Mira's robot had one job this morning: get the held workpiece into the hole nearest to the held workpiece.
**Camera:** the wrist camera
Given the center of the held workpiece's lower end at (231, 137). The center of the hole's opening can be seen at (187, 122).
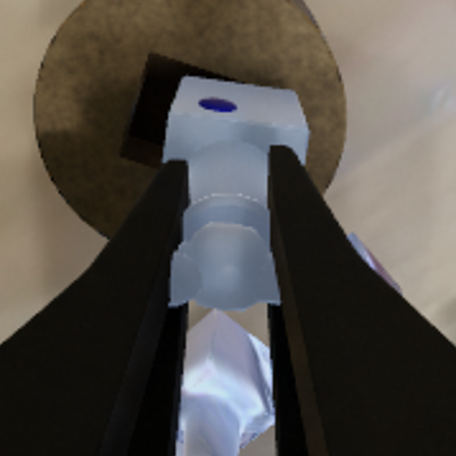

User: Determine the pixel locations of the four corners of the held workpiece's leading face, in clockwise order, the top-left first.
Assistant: (182, 74), (296, 90), (279, 197), (168, 182)
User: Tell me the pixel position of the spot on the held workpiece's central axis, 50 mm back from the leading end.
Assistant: (228, 222)
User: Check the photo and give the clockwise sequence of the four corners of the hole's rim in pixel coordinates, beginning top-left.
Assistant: (149, 50), (261, 87), (224, 191), (116, 155)
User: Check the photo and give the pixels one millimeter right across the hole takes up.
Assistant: 4.7
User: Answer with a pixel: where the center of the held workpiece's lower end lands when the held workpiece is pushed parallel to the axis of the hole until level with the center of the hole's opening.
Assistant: (232, 135)
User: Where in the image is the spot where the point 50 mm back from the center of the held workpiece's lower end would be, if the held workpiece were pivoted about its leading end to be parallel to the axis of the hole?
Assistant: (224, 238)
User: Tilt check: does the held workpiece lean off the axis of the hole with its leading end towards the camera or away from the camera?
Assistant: Away
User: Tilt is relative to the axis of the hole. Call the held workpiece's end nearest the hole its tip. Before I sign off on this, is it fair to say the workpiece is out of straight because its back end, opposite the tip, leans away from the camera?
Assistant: No
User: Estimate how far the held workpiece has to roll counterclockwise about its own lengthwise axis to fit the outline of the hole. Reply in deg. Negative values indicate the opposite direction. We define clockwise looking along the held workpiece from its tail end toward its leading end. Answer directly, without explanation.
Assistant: -10.4
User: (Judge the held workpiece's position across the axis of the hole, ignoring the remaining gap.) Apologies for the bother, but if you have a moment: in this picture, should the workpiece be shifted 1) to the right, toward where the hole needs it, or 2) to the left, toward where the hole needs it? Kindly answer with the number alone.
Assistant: 2
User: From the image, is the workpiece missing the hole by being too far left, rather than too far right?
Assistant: No
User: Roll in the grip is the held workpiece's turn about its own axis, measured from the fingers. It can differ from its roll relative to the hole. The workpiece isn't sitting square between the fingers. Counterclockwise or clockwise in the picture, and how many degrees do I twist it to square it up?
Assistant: Counterclockwise, 8.2°
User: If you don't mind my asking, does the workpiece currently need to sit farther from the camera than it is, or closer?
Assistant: closer
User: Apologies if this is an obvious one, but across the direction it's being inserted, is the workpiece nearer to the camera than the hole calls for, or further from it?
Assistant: further
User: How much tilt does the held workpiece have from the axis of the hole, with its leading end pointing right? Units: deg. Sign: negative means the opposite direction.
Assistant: -0.2
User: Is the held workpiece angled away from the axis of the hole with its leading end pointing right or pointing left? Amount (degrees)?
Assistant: Left, 0.2°
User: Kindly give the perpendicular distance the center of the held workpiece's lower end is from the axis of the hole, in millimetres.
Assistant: 9.8 mm
